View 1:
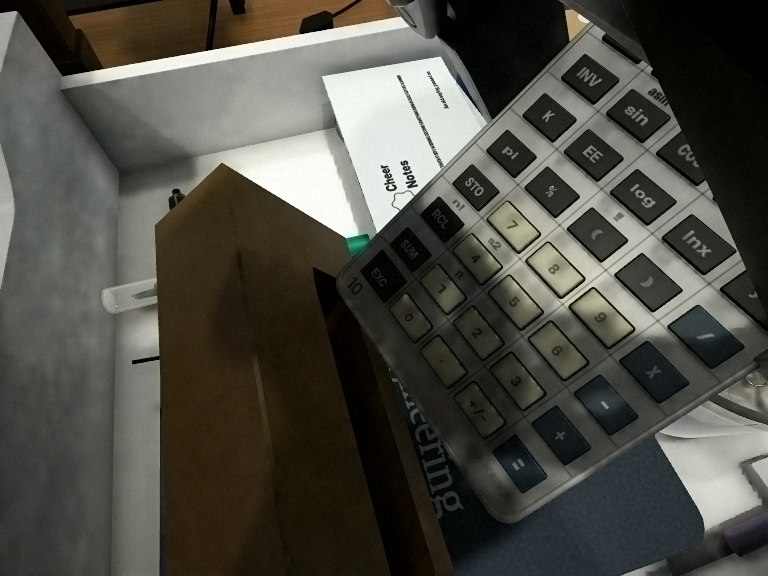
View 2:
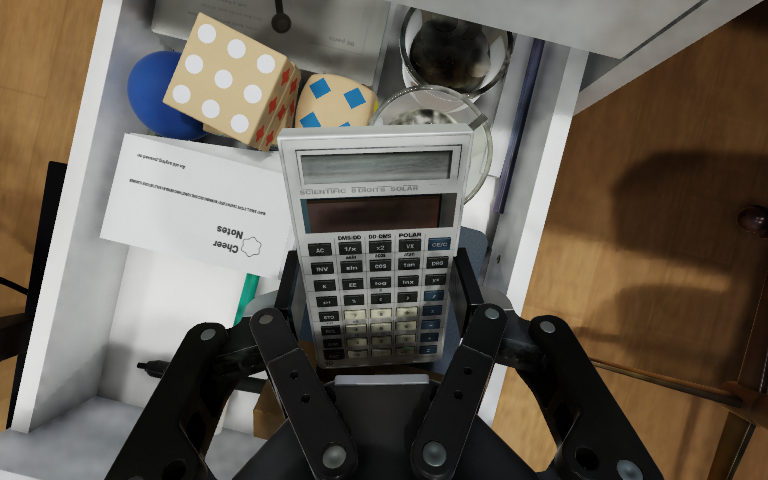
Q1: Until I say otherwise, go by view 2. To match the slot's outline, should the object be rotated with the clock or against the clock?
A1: with
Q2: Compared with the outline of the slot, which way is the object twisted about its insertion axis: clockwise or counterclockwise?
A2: It's twisted counterclockwise.
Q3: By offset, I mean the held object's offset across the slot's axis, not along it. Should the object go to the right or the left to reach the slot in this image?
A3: The right
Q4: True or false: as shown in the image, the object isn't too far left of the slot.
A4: False
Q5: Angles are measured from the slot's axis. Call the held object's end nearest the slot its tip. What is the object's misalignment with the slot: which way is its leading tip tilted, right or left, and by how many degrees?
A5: Right, 11 degrees
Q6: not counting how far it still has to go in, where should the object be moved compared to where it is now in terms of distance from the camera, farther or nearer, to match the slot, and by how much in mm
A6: nearer, 10.8 mm
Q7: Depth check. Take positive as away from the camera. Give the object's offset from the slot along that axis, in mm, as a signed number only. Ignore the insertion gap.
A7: +10.8
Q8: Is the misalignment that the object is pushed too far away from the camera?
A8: Yes
